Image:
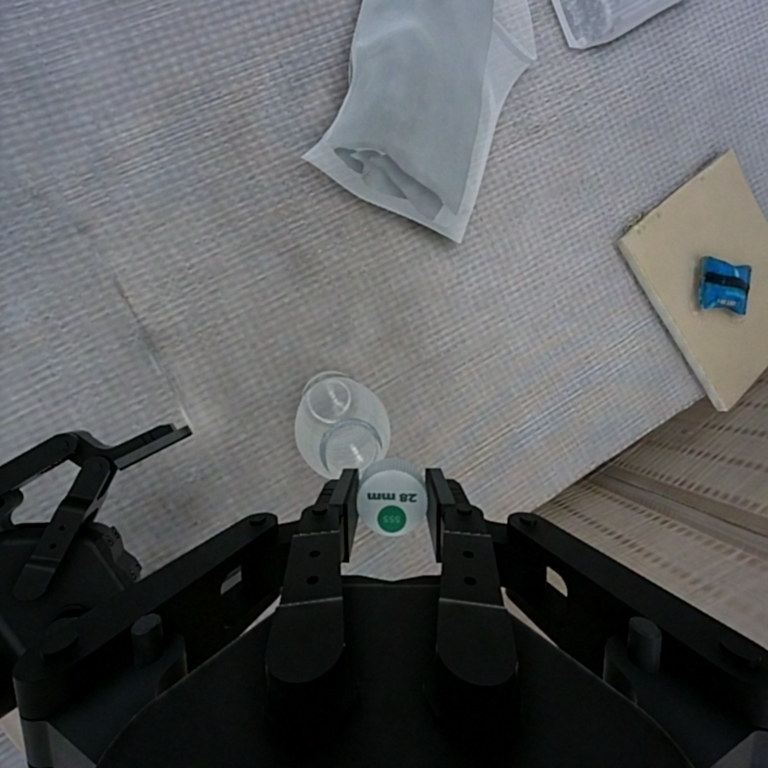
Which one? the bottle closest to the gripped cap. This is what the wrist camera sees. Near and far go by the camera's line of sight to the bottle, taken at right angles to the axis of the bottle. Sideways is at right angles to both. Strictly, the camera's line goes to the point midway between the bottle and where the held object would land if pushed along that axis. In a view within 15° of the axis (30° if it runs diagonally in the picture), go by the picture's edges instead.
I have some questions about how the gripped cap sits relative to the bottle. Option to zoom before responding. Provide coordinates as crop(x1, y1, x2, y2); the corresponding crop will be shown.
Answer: crop(290, 380, 510, 600)
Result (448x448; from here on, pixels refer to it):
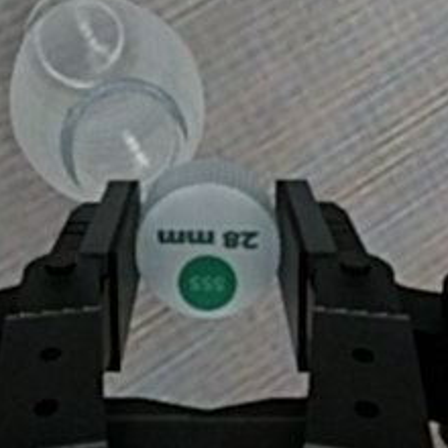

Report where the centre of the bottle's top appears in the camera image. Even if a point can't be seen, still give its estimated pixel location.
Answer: (132, 159)

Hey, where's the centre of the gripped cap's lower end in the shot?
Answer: (207, 224)

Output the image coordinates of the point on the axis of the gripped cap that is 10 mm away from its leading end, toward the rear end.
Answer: (207, 244)

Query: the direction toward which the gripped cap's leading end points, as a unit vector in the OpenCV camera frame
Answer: [0.02, -0.11, 0.99]

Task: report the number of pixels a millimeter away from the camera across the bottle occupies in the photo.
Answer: 4.3

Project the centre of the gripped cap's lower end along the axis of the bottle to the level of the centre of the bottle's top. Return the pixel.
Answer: (202, 215)

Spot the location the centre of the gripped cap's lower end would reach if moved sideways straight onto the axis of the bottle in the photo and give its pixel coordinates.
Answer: (135, 166)

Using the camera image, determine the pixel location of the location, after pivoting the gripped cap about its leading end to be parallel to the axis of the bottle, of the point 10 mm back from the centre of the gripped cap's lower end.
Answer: (218, 240)

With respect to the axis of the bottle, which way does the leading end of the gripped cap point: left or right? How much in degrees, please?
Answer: right, 13 degrees

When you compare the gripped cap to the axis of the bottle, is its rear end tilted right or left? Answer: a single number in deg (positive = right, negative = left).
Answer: -13

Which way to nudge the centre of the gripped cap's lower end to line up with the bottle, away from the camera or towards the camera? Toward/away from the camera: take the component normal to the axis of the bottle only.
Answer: towards

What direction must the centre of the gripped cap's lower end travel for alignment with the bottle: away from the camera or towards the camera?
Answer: towards

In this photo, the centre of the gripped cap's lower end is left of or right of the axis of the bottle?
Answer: right
